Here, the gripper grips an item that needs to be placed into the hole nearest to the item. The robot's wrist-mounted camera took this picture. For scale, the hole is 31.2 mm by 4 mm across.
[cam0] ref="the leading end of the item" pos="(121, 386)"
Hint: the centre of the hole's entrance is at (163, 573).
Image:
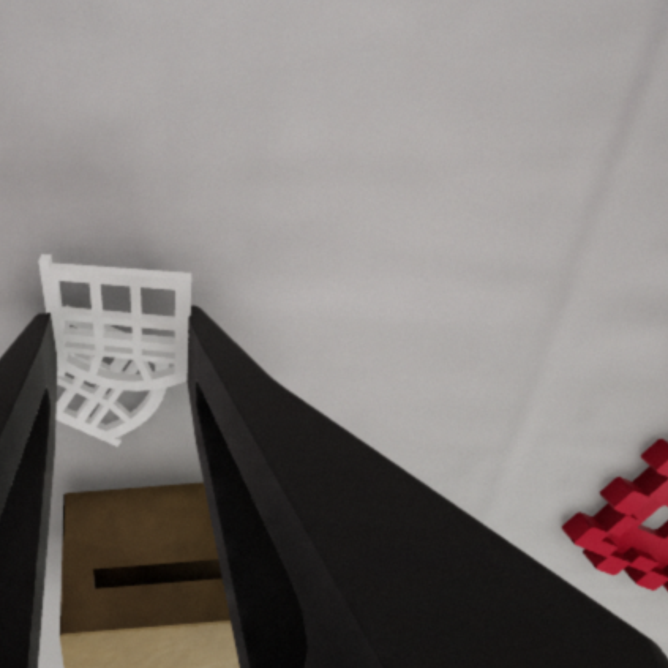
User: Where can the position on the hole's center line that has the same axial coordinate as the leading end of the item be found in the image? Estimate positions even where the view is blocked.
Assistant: (159, 435)
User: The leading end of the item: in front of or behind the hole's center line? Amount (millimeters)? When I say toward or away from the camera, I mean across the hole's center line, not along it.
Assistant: 13.3 mm behind
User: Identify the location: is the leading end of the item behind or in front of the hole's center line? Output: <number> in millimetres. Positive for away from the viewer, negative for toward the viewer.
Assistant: 13.3
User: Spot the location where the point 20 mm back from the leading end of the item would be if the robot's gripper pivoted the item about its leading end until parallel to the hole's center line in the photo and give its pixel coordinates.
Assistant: (116, 310)
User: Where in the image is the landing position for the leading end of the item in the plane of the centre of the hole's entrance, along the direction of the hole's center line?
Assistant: (129, 515)
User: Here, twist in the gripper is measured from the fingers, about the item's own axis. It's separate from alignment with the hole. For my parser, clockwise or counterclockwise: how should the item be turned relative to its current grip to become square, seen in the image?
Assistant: counterclockwise
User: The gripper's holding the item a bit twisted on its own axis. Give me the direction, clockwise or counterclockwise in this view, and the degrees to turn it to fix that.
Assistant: Counterclockwise, 11°
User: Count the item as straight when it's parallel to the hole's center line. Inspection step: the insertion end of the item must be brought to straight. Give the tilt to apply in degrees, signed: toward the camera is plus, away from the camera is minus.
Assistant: 8°
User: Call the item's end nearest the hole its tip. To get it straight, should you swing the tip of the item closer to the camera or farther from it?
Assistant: closer
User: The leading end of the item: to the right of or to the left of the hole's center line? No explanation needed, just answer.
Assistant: left
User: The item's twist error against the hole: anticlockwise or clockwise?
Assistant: The twist error is clockwise.
